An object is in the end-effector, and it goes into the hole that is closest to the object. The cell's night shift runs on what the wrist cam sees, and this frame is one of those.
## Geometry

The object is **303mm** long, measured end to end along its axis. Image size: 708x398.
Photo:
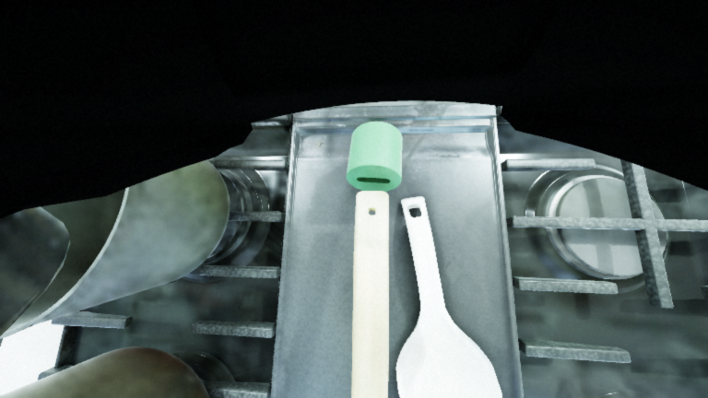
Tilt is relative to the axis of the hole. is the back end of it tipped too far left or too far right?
right
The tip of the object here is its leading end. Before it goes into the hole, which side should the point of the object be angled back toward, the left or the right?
It should be angled back toward the right.
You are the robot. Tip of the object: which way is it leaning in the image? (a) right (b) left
b
